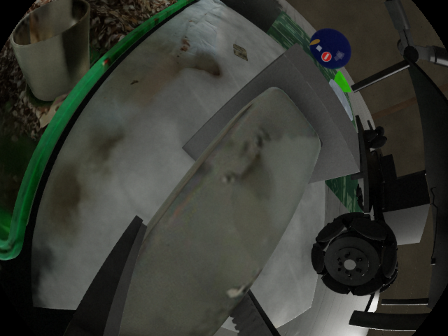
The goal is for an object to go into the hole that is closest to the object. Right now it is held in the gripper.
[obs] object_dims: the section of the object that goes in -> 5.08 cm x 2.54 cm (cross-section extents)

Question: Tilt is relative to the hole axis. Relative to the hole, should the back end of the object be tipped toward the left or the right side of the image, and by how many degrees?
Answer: Toward the right side, 3 degrees

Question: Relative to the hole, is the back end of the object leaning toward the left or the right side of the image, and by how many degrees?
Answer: Toward the left side, 3 degrees

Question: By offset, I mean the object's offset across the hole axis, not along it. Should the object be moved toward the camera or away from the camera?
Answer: away from the camera

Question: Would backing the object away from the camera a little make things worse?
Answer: No

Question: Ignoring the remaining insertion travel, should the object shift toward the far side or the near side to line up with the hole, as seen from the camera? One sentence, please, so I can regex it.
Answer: It should shift toward the far side.

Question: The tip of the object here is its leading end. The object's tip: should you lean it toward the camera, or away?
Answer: away

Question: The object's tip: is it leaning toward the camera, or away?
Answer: toward
